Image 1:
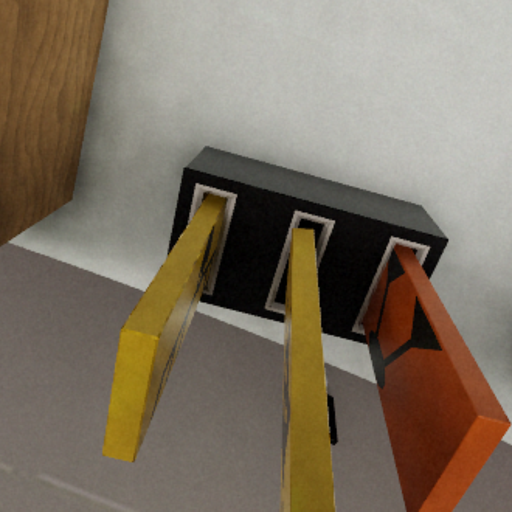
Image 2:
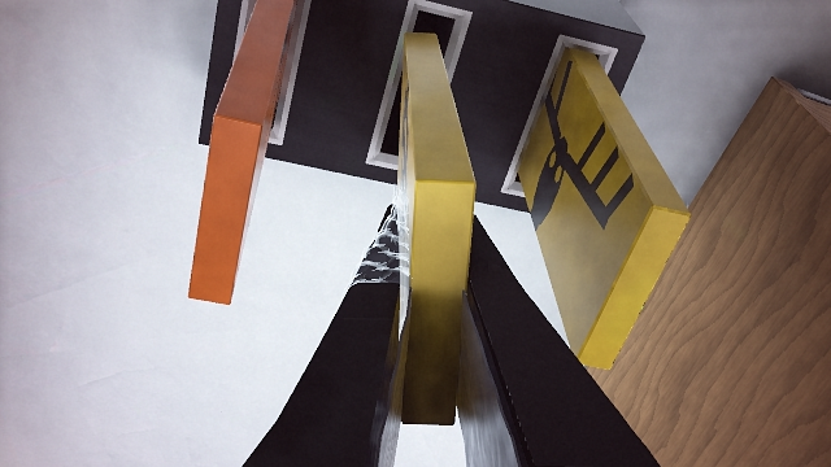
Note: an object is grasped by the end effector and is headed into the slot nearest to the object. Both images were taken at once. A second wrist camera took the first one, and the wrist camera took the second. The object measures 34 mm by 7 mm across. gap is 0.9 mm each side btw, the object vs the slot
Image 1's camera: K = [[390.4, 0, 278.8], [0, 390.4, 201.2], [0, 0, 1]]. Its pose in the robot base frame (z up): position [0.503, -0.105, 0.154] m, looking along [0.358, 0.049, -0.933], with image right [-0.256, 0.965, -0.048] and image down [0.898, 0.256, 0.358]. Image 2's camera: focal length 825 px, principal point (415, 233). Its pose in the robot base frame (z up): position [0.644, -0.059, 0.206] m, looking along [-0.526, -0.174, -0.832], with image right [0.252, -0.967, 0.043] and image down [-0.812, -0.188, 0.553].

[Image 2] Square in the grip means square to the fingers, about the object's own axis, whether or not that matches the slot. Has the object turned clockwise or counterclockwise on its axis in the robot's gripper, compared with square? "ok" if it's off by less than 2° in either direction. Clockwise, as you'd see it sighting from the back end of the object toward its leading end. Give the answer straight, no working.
ok

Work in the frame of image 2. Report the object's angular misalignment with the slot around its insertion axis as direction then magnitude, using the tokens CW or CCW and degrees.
CCW 11

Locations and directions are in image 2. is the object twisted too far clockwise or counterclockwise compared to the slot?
counterclockwise

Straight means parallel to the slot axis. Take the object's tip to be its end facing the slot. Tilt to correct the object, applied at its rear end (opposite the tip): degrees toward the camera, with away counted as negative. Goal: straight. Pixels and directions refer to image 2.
-10°

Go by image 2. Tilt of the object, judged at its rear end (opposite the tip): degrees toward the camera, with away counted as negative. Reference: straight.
10°

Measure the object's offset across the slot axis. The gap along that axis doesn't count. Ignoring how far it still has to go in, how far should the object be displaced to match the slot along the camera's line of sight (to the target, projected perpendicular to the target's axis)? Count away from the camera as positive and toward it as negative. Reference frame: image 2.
-2.1 mm

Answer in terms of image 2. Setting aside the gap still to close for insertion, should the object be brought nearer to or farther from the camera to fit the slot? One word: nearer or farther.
nearer
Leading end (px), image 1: (298, 269)
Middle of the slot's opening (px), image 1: (297, 267)
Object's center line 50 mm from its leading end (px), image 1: (300, 411)
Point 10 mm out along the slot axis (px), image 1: (297, 282)
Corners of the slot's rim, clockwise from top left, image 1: (298, 216), (328, 224), (297, 313), (270, 306)
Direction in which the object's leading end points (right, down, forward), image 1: [0.03, -0.51, 0.86]
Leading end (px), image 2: (416, 109)
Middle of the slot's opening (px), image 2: (416, 91)
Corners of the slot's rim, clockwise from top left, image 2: (415, 6), (461, 18), (417, 167), (375, 158)
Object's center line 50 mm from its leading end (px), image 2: (424, 189)
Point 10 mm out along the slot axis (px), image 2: (418, 110)
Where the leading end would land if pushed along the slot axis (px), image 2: (415, 100)
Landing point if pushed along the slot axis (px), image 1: (298, 261)
